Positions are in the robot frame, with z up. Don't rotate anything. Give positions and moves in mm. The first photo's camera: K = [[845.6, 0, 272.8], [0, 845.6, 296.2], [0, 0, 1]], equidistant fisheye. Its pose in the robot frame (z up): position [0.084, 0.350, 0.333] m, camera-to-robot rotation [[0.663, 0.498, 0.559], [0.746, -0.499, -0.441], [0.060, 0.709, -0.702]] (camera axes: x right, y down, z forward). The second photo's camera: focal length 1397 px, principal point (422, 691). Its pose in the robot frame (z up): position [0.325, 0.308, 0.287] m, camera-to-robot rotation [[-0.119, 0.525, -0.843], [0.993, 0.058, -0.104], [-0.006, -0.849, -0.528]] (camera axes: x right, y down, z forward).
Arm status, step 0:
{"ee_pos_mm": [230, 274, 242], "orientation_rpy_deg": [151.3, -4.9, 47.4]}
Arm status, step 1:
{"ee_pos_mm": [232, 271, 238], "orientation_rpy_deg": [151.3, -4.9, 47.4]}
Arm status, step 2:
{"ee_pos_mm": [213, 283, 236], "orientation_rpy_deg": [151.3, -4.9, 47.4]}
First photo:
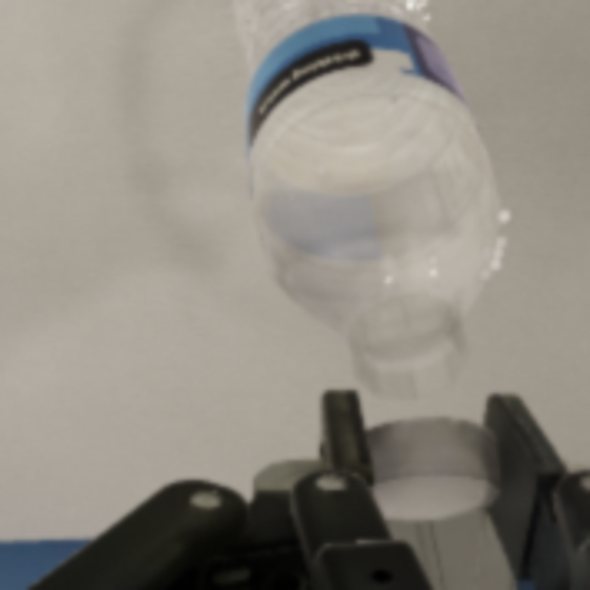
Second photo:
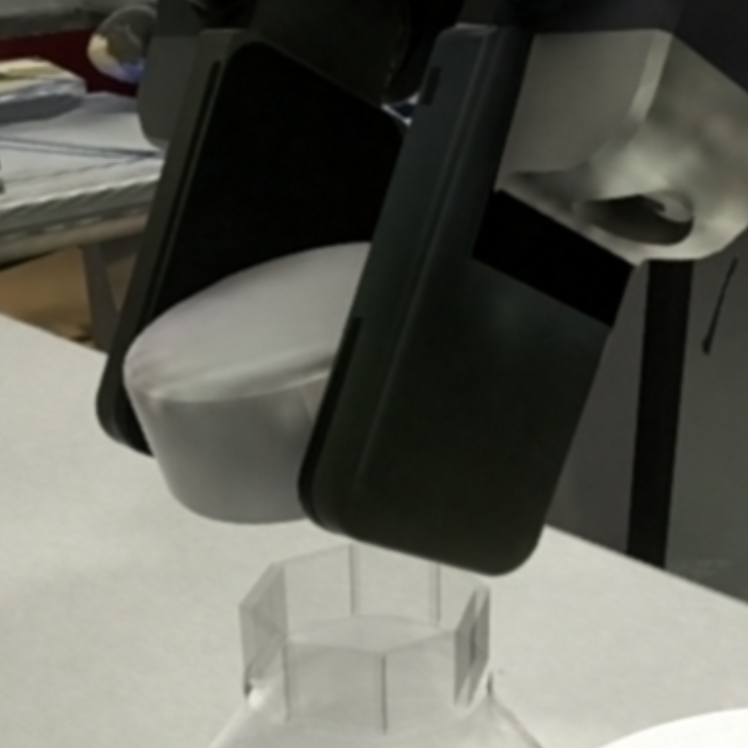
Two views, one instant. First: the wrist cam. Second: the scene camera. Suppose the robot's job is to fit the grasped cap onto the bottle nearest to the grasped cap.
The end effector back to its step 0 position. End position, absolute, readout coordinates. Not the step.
[230, 274, 242]

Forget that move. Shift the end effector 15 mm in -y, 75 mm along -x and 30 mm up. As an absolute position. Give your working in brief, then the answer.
Now at [213, 283, 236]
Move by [-75, -15, 30]
x: 213 - 75 = 138
y: 283 - 15 = 268
z: 236 + 30 = 266
Answer: [138, 268, 266]

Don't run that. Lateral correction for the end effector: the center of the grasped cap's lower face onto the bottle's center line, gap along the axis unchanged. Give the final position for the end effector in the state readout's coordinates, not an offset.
[211, 286, 236]
